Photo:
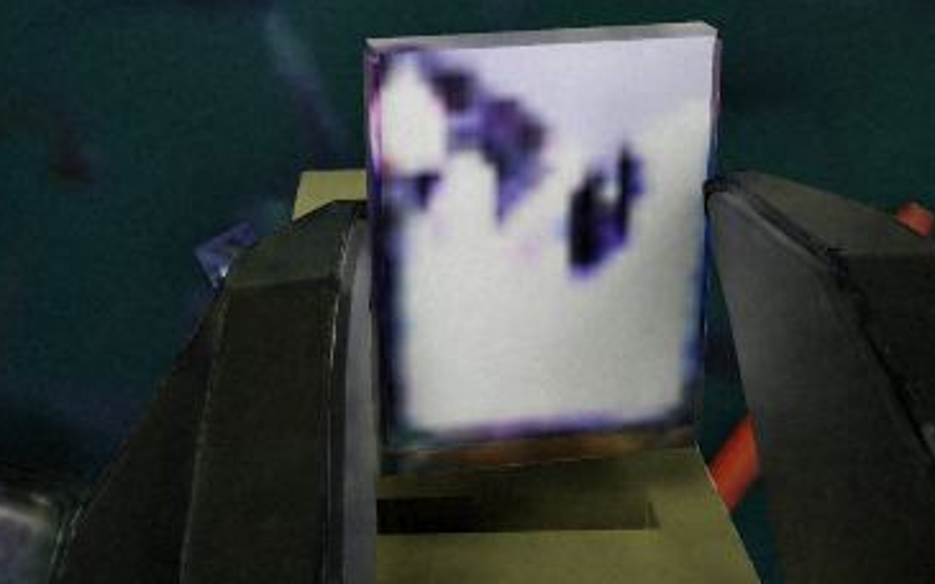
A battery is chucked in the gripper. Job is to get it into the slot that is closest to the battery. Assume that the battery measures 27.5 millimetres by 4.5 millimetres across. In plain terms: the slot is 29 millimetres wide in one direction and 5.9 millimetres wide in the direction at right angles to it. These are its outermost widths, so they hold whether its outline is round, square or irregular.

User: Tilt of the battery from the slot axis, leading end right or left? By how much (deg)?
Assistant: 0 degrees
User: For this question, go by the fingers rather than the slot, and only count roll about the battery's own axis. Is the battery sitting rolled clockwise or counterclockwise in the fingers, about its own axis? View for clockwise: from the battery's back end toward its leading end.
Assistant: counterclockwise
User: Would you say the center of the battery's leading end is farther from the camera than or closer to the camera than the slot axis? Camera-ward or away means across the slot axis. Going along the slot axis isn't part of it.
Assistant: closer
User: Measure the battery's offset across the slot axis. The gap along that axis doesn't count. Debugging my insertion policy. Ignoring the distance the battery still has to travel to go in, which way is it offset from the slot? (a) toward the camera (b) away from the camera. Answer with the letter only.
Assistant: a
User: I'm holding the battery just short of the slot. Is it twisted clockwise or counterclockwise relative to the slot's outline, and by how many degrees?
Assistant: Counterclockwise, 9 degrees.
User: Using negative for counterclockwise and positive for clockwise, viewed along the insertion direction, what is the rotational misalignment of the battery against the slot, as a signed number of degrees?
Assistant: -9°
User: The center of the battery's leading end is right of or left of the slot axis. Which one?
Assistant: right
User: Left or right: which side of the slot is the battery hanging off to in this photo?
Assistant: right
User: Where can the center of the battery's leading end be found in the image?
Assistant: [536, 452]
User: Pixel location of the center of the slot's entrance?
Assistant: [489, 513]
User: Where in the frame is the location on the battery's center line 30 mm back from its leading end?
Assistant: [541, 111]
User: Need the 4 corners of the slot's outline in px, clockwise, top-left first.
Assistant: [326, 499], [648, 492], [661, 528], [323, 536]
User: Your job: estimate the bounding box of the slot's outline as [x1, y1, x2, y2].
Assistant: [323, 492, 661, 536]
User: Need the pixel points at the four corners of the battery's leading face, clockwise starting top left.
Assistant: [374, 455], [679, 426], [699, 450], [382, 481]
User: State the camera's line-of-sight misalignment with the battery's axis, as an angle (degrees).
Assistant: 61 degrees
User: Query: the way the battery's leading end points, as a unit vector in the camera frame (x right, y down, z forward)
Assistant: [0.02, 0.95, 0.30]
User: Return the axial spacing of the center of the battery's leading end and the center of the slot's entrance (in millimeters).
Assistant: 6.5 mm
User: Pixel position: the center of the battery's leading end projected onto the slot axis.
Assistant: [489, 447]
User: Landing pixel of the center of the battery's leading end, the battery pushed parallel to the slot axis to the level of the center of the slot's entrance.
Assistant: [535, 519]
